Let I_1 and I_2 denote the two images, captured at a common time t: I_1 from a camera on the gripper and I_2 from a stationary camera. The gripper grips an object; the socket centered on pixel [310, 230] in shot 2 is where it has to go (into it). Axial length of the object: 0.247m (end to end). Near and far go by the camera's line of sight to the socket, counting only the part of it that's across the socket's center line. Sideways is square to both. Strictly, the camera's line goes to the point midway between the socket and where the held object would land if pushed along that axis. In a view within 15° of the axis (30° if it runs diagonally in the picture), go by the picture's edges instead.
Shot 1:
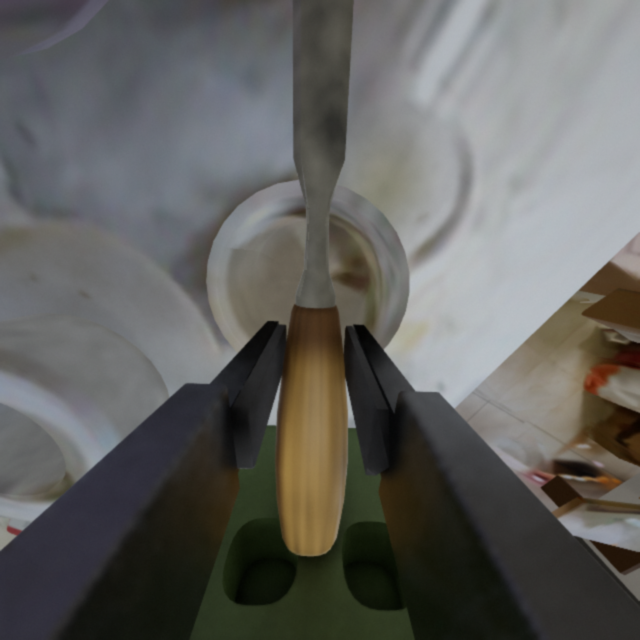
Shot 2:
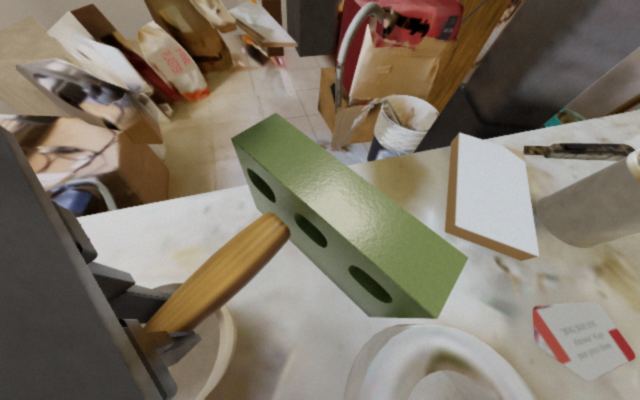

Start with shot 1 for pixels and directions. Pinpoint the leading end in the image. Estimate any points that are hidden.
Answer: (309, 529)

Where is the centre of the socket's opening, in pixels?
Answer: (262, 555)

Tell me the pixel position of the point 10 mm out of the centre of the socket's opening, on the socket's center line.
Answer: (261, 542)

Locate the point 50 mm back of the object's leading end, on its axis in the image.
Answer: (312, 439)

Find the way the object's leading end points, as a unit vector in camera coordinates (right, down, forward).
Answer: [-0.03, 0.97, 0.25]

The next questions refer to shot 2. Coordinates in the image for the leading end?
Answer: (281, 222)

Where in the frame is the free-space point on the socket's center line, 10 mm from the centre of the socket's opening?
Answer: (299, 240)

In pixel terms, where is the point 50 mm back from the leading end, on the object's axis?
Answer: (223, 275)

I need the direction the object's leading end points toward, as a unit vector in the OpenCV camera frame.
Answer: [0.68, -0.65, 0.35]

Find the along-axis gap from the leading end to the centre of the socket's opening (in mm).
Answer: 8.3 mm

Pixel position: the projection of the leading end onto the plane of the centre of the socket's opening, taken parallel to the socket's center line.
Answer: (289, 215)

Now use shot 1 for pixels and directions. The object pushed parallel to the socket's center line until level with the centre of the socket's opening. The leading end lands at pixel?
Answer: (309, 540)

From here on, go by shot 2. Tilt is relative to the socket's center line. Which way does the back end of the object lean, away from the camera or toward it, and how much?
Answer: Away from the camera, 4 degrees.

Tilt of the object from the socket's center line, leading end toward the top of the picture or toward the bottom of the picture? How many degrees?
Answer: up, 1°

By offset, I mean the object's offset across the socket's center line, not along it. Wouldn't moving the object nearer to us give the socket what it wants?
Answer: Yes
